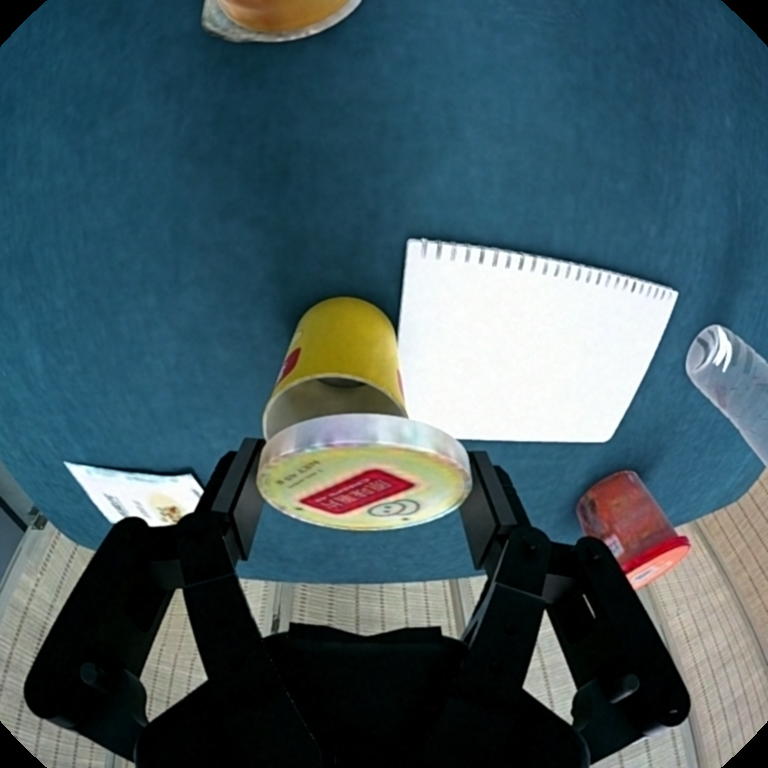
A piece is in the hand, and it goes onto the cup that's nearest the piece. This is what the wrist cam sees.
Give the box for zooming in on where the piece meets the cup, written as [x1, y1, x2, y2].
[160, 280, 520, 640]
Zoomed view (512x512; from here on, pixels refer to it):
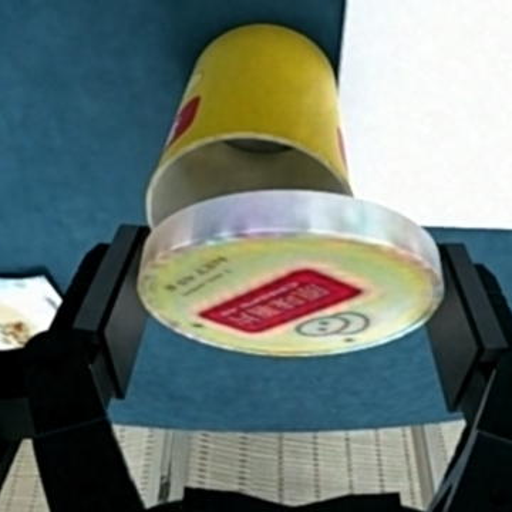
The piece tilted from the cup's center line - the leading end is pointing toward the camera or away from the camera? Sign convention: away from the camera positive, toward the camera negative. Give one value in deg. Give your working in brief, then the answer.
If it were straight, the piece would be seen about 50° from end-on
It's seen about 63° from end-on
Its rear end leans 63 - 50 = 13° away from the camera, so its leading end points toward the camera
So: -13
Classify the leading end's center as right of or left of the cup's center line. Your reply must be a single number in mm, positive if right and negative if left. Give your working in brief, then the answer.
Leading end at (290, 276), cup at (250, 222)
Gap along the axis ≈ 35.8 mm
Pushed straight on, it lands at (290, 183)
Its miss has a component of 38.4 px right
Scale that way ≈ 3.29 px/mm
Offset = 38.4 / 3.29 = 11.7 mm
So: 11.7
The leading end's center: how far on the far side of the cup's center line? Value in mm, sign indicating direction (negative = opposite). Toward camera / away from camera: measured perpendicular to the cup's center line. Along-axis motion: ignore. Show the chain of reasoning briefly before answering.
Leading end at (290, 276), cup at (250, 222)
Gap along the axis ≈ 35.8 mm
Pushed straight on, it lands at (290, 183)
Its miss has a component of 41.7 px toward the camera
Scale that way ≈ 2.46 px/mm
Offset = 41.7 / 2.46 = 17.0 mm
So: -17.0
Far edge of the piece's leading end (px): (283, 328)
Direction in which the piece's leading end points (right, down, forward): [-0.02, -0.75, 0.66]
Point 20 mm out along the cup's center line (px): (246, 270)
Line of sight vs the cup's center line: 44°
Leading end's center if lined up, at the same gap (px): (242, 315)
